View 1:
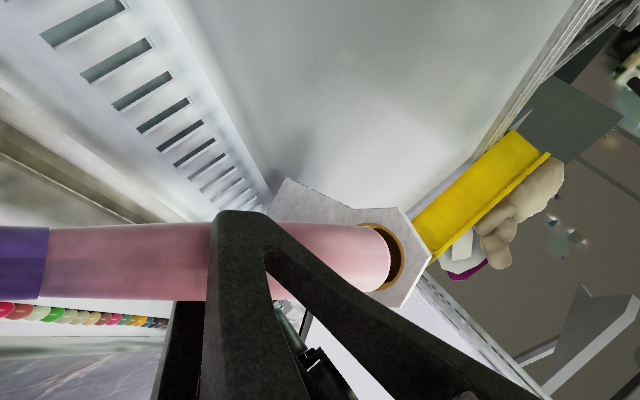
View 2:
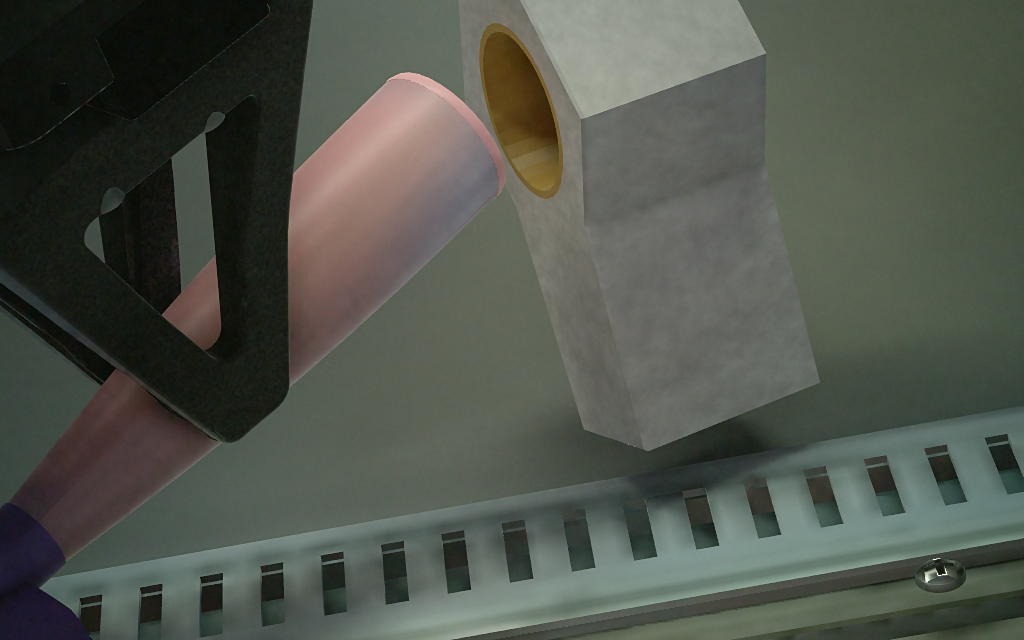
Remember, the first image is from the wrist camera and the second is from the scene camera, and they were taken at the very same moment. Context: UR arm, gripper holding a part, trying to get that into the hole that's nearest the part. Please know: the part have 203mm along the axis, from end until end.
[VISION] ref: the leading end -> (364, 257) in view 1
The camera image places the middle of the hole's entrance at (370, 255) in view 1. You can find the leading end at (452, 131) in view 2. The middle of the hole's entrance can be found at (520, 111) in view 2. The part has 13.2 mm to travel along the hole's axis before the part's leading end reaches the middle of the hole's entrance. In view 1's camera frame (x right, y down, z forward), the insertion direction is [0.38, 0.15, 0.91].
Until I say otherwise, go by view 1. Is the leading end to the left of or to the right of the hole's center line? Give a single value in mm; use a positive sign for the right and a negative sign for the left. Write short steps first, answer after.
Leading end at (364, 257), hole at (370, 255)
Gap along the axis ≈ 13.2 mm
Pushed straight in, it lands at (371, 256)
Its miss has a component of 1.3 px to the right
Scale that way ≈ 2.07 px/mm
Offset = 1.3 / 2.07 = 0.6 mm
Final answer: 0.6
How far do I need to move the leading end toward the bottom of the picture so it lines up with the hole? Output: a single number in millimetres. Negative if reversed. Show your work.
Leading end at (364, 257), hole at (370, 255)
Gap along the axis ≈ 13.2 mm
Pushed straight in, it lands at (371, 256)
Its miss has a component of 0.4 px toward the bottom of the picture
Scale that way ≈ 2.13 px/mm
Offset = 0.4 / 2.13 = 0.2 mm
Final answer: -0.2
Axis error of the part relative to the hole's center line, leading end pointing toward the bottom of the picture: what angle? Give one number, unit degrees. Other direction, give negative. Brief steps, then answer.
Leading end at (364, 257)
50 mm back along its center line: (272, 265)
If it were straight, that would be at (322, 261)
The difference has a component of 6.0 px toward the bottom of the picture
At about 3.39 px/mm, that's 6.0 / 3.39 = 1.8 mm
Its tail end leans asin(1.8 / 50) = 2° that way, so its leading end points toward the top of the picture
Final answer: -2
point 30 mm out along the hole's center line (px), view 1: (352, 257)
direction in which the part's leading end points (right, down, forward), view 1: [0.69, 0.08, 0.72]
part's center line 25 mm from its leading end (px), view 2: (355, 217)
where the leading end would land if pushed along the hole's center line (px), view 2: (519, 108)
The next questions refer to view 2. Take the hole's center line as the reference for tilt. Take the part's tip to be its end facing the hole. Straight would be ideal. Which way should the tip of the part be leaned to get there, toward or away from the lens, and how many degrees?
Toward the lens, 10°
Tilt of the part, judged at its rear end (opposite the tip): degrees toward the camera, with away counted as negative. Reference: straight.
10°
